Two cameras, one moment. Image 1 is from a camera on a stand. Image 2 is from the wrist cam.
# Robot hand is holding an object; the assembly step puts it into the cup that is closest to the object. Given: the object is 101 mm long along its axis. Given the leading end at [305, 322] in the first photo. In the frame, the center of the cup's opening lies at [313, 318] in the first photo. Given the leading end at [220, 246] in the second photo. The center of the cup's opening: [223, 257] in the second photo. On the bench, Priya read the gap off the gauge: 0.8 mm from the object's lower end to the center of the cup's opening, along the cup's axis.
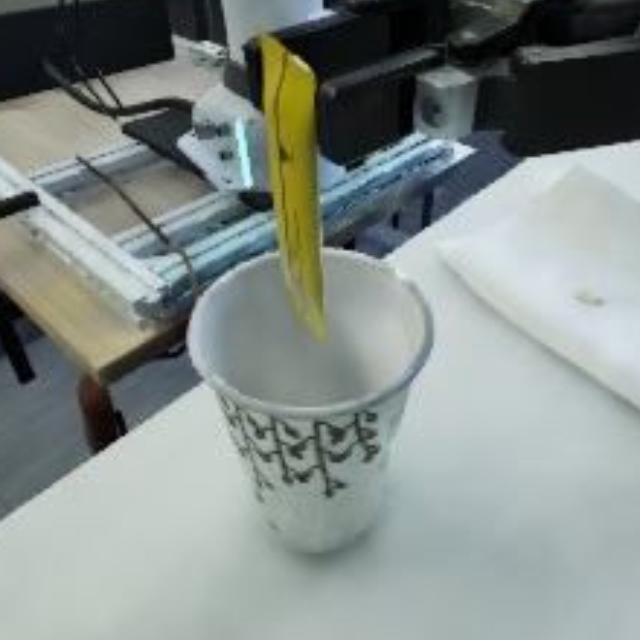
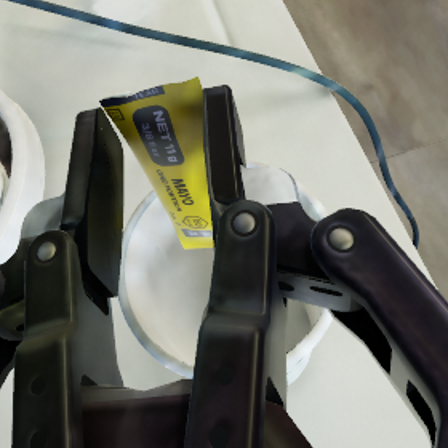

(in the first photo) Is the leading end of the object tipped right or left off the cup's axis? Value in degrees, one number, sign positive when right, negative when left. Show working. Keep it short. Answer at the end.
Leading end at [305, 322]
50 mm back along its center line: [295, 208]
If it were straight, that would be at [300, 203]
The difference has a component of 4.9 px left
At about 3.26 px/mm, that's 4.9 / 3.26 = 1.5 mm
Its top leans asin(1.5 / 50) = 2° that way, so its leading end points right
Answer: 2
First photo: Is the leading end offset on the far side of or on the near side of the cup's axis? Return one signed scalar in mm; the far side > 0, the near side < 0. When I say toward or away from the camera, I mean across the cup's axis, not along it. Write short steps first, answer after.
The first photo: leading end at [305, 322], cup at [313, 318]
The second photo: leading end at [220, 246], cup at [223, 257]
Let g be the gap along the axis, d the offset away from the first photo's camera, and s the offset to the right in the first photo
s ≈ -3.2 mm
In the first photo it looks -1.3 mm out along the axis: 0.74 g + 0.67 d + 0.01 s = -1.3
In the second photo it looks 4.2 mm out along the axis: 0.38 g - 0.72 d - 0.58 s = 4.2
Solving: g = 0.8 mm, d = -2.8 mm
Answer: -2.8
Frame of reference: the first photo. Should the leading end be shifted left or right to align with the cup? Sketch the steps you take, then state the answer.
Leading end at [305, 322], cup at [313, 318]
Gap along the axis ≈ 0.8 mm
Pushed straight in, it lands at [305, 323]
Its miss has a component of 8.7 px left
Scale that way ≈ 2.76 px/mm
Offset = 8.7 / 2.76 = 3.2 mm
Answer: right
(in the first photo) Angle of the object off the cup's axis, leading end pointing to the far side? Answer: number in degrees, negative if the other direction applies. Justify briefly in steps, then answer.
If it were straight, the object would be seen about 47° from end-on
It's seen about 44° from end-on
Its top leans 47 - 44 = 3° to the near side, so its leading end points to the far side
Answer: 3
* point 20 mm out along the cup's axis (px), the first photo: [312, 275]
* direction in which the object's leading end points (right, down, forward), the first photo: [-0.02, 0.77, 0.64]
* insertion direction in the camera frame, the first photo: [-0.05, 0.80, 0.60]
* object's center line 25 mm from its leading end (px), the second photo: [206, 217]
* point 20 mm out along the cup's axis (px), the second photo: [214, 237]
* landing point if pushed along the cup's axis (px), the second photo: [220, 247]
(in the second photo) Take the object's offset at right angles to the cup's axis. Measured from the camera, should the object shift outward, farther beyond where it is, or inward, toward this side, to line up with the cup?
Inward
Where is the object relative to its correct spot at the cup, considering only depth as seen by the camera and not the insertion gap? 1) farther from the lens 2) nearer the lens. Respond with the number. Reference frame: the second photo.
1
